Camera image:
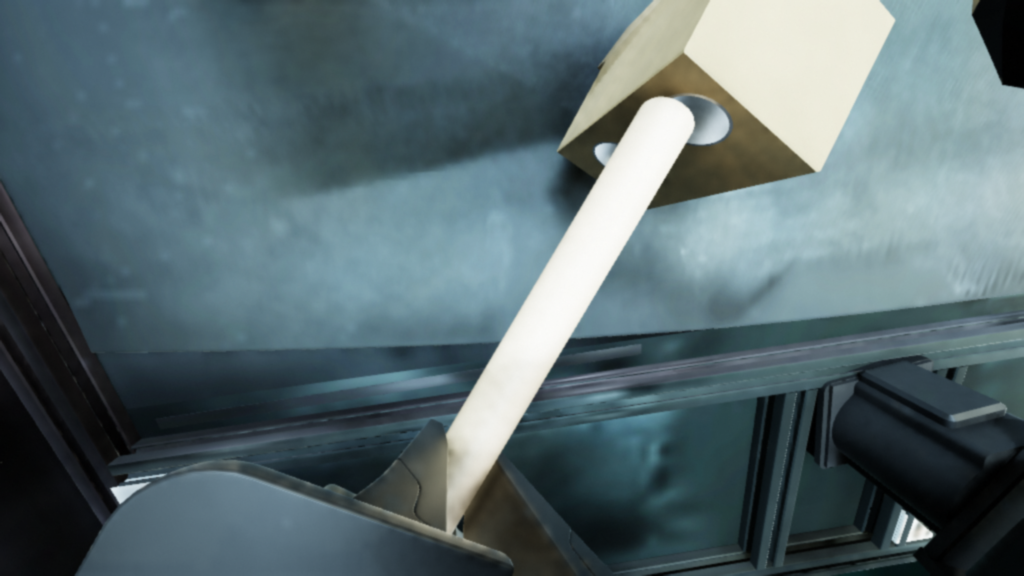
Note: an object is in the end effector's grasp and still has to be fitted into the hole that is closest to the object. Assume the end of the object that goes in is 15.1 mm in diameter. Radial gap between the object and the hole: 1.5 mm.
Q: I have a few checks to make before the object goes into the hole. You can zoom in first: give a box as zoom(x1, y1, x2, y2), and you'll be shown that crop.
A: zoom(530, 0, 780, 250)
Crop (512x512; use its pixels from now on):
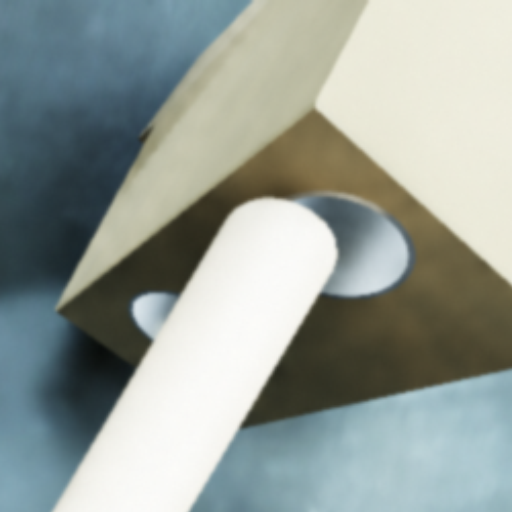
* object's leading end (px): (286, 230)
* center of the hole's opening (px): (331, 249)
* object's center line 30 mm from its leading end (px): (167, 437)
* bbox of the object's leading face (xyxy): [234, 189, 342, 267]
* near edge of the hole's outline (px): (359, 202)
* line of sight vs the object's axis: 58°
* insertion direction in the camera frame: [0.47, -0.88, 0.05]
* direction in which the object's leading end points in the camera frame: [0.50, -0.87, -0.02]
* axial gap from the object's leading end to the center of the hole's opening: 1.5 mm
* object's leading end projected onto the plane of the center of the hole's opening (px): (291, 220)
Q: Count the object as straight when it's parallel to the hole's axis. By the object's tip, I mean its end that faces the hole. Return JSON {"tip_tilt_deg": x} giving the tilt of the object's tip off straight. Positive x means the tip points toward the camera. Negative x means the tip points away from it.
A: {"tip_tilt_deg": 4}
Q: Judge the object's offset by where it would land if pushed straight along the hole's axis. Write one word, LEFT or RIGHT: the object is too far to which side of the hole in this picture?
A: LEFT
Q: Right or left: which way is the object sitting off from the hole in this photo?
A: left
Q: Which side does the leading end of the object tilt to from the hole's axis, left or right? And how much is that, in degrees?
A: right, 2°
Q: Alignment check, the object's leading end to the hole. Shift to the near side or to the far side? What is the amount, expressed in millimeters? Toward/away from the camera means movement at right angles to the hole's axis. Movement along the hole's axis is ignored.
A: far side, 2.5 mm
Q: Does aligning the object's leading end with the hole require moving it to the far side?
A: yes
